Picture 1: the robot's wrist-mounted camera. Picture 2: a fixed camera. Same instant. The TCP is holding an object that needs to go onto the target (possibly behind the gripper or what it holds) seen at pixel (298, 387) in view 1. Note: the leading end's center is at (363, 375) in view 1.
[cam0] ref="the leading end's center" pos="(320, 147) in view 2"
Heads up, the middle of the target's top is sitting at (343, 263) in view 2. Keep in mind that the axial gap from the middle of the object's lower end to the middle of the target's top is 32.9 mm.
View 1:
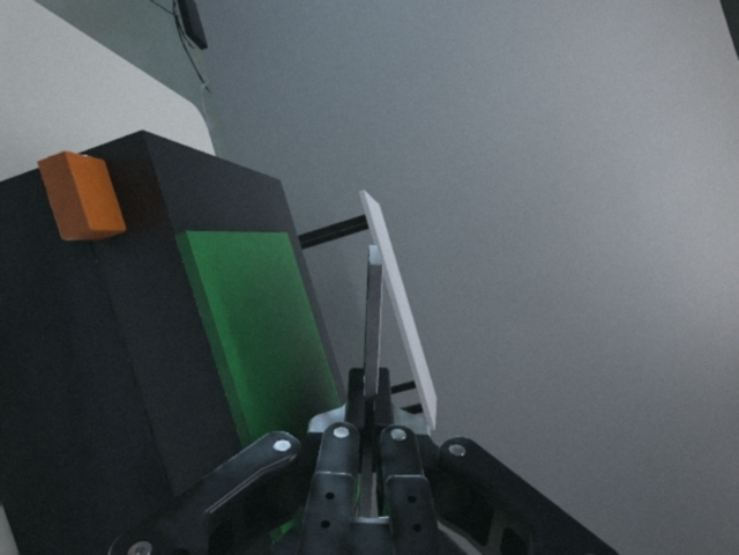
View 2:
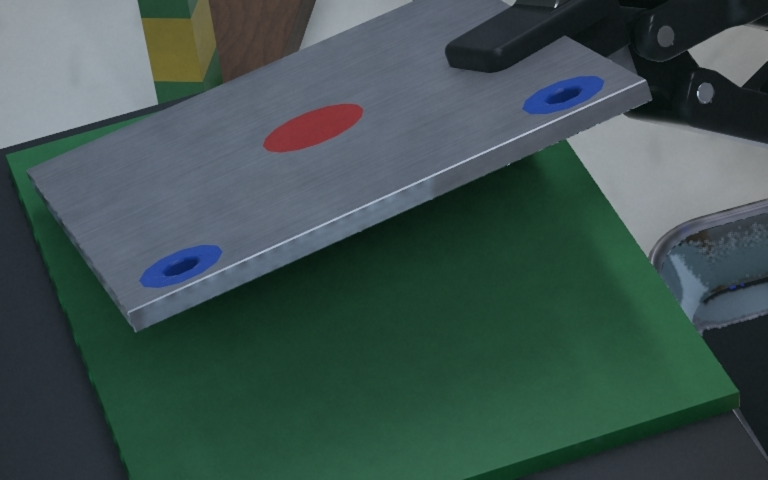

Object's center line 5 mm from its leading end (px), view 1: (373, 375)
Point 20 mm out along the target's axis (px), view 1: (336, 377)
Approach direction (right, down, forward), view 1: [-0.95, 0.28, 0.14]
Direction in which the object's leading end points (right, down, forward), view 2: [0.33, 0.87, 0.36]
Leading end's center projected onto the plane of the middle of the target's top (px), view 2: (337, 257)
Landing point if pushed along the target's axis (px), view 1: (300, 392)
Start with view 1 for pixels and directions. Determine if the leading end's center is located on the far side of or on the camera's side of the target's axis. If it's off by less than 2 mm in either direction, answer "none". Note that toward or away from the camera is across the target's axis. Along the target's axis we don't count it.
none
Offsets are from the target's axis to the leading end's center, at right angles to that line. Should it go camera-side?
Yes.
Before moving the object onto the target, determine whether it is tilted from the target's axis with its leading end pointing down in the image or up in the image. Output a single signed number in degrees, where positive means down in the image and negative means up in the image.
-17
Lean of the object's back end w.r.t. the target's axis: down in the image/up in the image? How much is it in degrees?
17° down
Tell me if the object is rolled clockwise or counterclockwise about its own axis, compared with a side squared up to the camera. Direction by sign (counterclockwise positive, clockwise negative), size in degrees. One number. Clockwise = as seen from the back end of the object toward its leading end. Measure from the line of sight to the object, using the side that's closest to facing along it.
18
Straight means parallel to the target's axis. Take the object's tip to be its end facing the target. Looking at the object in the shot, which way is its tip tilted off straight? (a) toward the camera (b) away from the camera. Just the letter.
a
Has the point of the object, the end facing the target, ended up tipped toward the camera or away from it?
Toward the camera
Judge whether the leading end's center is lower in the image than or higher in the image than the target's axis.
Lower
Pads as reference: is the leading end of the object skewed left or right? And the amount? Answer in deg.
89° left
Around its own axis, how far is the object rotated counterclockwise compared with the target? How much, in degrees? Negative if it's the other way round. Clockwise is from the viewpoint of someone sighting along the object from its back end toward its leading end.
3
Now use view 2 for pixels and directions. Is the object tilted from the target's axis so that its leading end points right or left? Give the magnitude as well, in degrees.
11° right
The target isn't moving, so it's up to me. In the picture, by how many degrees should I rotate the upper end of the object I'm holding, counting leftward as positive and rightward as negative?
-11°
